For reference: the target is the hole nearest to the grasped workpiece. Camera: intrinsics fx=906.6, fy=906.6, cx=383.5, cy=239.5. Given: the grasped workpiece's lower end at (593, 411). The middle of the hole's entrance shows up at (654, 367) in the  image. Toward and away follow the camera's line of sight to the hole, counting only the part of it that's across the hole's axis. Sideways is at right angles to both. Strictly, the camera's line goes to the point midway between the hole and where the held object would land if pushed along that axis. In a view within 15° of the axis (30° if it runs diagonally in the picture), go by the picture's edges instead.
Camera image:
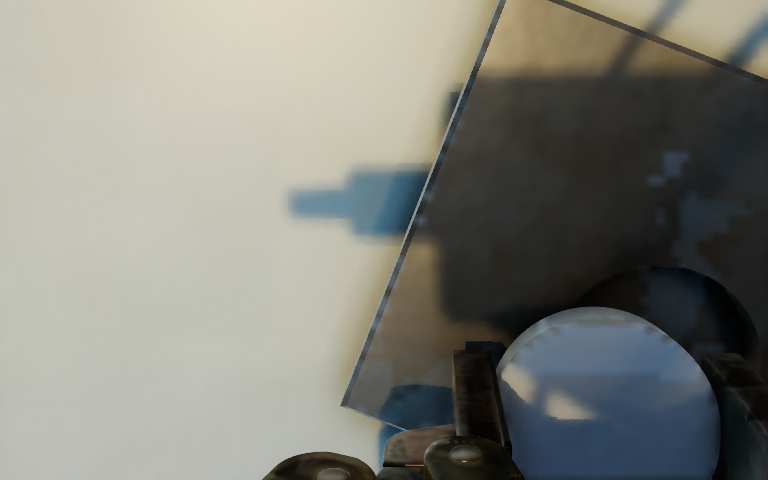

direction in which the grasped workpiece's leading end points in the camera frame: [0.13, -0.04, 0.99]
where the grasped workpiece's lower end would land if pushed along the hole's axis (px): (586, 395)
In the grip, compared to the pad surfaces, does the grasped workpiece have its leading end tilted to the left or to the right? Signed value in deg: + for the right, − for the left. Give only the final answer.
+6
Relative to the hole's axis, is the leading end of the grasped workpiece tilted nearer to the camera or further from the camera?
further
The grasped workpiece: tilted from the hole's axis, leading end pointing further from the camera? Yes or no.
yes
